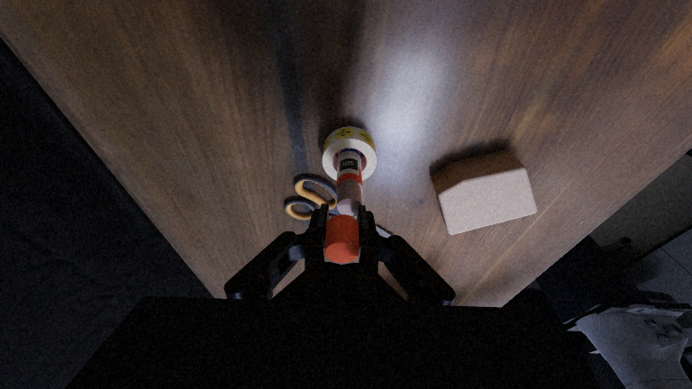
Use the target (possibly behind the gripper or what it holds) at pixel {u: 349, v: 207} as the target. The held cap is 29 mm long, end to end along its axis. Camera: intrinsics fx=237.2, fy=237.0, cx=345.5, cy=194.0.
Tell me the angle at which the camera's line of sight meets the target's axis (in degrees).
46°

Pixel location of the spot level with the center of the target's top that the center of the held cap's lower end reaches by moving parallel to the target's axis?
[343, 205]

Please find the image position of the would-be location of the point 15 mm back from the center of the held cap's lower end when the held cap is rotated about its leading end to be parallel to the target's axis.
[342, 240]

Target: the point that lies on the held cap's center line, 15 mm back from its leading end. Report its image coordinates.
[342, 239]

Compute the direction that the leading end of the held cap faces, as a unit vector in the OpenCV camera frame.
[0.01, -0.63, 0.78]

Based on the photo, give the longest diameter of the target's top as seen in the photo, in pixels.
26 px

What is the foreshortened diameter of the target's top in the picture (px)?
18 px

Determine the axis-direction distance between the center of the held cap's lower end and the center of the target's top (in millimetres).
24.6 mm

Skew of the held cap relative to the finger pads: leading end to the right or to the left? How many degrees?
0°

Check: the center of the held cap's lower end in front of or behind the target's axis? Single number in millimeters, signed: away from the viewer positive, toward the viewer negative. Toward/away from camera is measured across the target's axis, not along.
-3.3

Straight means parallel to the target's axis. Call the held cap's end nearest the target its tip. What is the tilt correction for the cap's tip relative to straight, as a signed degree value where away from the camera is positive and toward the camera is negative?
-4°

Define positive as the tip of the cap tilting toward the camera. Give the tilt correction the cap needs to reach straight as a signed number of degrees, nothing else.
4

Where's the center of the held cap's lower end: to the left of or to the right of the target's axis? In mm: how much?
left, 5.9 mm

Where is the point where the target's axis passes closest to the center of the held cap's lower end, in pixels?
[349, 228]

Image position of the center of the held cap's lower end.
[342, 225]
